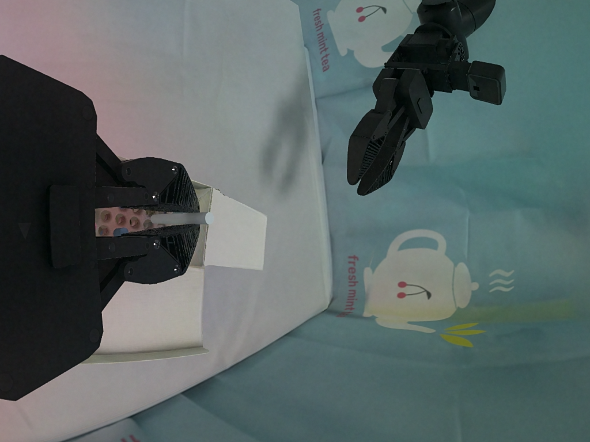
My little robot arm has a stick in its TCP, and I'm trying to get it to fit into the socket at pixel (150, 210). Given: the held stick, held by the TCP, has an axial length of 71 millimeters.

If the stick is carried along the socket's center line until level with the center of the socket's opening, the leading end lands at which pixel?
[150, 219]
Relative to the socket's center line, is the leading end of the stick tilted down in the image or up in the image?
Up
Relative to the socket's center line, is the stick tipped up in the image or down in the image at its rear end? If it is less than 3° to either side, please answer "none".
Down
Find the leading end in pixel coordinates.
[154, 219]
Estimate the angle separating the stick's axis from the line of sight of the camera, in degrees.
33.3°
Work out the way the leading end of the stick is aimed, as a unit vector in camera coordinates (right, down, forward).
[-0.89, 0.00, 0.46]
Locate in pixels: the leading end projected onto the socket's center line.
[153, 209]
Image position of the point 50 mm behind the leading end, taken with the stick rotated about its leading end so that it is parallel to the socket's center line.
[181, 214]
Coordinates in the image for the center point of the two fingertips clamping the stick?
[194, 218]
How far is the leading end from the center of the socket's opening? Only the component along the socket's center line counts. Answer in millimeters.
7 mm
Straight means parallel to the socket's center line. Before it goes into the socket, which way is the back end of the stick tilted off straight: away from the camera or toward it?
The back end is tilted 8.5° away from the camera.
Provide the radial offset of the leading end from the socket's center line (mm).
8 mm
